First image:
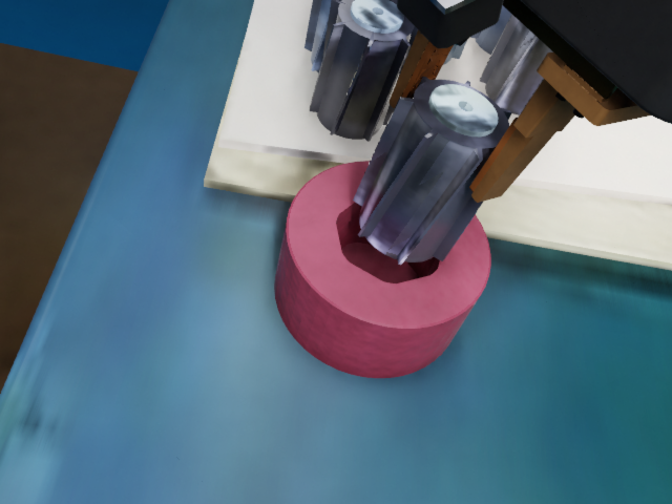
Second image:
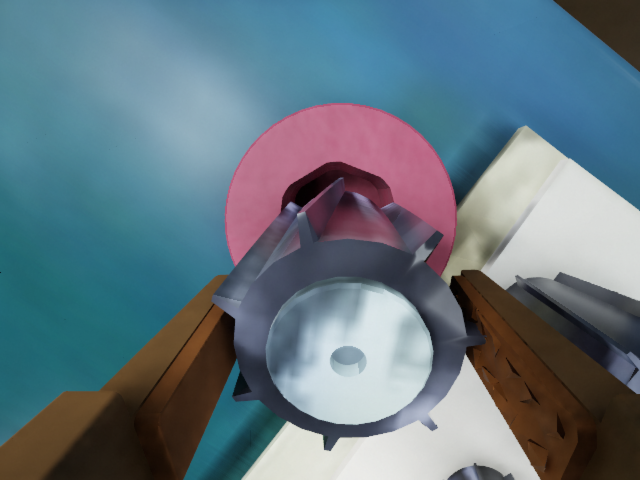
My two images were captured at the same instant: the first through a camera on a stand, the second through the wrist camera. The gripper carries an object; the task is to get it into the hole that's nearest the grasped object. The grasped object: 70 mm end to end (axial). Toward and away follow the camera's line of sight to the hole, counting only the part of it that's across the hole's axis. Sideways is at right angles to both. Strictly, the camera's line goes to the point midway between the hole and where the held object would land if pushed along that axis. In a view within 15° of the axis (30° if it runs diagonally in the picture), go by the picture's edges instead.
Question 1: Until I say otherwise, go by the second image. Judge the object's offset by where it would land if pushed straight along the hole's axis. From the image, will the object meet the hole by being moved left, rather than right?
Yes

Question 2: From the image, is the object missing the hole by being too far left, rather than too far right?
No

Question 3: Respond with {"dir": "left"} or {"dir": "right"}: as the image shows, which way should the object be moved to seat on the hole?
{"dir": "left"}

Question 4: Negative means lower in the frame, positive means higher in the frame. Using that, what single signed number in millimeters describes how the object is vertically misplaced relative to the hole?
-6 mm

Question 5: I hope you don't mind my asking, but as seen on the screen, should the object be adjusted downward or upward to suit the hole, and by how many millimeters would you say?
Upward, 6 mm

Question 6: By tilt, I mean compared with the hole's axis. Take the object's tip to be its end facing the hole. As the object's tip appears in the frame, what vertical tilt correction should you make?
Tip tilted down

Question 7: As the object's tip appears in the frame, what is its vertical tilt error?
Tip tilted up
